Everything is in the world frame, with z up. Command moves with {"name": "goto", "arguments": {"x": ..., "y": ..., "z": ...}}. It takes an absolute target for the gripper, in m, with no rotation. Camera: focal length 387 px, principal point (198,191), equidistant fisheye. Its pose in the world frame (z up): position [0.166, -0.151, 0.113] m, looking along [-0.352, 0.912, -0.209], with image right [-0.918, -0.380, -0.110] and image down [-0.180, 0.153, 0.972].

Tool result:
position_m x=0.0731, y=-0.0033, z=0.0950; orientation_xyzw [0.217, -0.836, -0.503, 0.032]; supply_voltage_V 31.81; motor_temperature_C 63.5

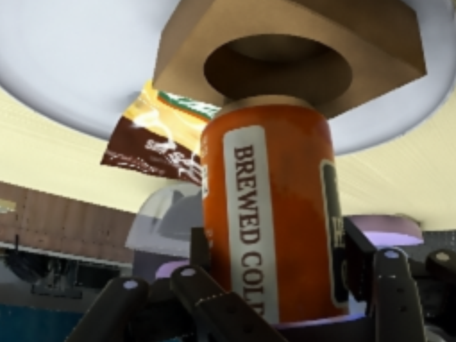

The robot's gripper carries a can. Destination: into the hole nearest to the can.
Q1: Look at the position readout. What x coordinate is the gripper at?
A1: 0.0731 m
